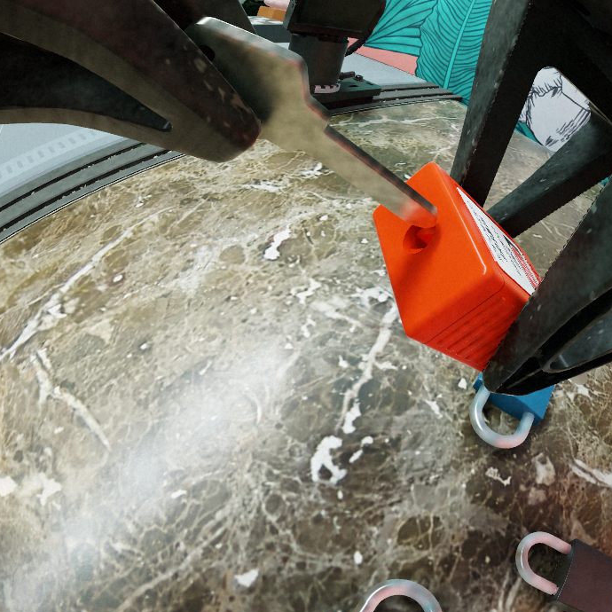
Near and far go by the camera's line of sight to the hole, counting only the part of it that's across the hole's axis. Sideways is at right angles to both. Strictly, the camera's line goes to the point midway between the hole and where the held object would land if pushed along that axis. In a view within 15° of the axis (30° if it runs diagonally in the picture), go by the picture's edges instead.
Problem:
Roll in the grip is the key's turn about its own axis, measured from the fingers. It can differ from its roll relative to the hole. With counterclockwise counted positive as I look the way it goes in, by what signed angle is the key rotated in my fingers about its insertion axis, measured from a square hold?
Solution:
6°

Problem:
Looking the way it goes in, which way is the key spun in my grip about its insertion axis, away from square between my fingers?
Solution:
Counterclockwise

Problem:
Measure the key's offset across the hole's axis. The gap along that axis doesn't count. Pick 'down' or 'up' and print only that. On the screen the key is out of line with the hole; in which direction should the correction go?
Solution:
down

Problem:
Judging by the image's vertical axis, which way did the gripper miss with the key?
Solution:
Up

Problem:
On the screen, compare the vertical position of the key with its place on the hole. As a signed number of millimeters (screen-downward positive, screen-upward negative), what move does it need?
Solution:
+4 mm

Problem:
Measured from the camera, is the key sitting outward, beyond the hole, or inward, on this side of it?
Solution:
Inward

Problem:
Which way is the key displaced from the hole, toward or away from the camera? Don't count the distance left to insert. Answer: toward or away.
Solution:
toward

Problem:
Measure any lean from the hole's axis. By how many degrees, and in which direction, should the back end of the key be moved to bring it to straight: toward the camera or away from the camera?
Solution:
4°, toward the camera

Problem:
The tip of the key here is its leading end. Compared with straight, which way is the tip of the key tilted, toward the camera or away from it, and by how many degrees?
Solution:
Toward the camera, 4°
